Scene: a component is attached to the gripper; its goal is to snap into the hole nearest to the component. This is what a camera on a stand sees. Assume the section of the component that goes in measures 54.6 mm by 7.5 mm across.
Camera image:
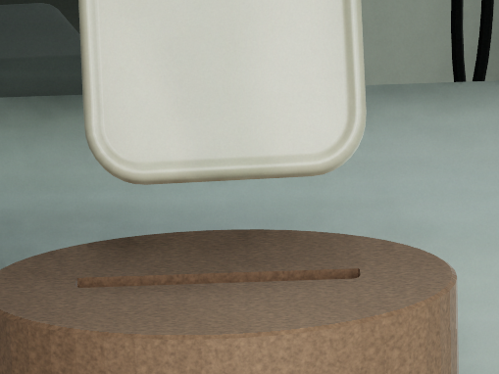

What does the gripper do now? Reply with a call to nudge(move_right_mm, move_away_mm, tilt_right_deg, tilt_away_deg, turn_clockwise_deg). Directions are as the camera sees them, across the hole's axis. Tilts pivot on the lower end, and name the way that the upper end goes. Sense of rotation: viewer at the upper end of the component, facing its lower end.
nudge(-2.5, 3.9, 1, -14, 0)
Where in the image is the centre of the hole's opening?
(218, 278)
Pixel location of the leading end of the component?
(227, 180)
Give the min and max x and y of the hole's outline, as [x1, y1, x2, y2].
[74, 268, 361, 288]
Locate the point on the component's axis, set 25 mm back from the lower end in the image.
(221, 51)
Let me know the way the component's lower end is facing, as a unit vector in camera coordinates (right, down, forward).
[0.05, 1.00, -0.02]
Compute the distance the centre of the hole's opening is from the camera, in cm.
56.3 cm
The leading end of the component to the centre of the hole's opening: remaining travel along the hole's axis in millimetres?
20 mm
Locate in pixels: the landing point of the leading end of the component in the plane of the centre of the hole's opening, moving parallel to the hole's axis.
(231, 282)
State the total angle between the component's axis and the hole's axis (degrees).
13.7°
